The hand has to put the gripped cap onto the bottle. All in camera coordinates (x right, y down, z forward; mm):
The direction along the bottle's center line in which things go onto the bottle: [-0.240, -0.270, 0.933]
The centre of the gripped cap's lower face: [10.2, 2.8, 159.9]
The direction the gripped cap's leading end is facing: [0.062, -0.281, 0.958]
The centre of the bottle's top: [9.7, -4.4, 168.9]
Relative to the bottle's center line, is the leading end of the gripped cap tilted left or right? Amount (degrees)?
right, 17°
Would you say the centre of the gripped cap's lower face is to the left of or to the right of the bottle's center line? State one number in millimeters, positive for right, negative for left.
-2.1
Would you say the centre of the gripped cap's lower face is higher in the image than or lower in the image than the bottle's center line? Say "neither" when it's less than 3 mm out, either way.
lower
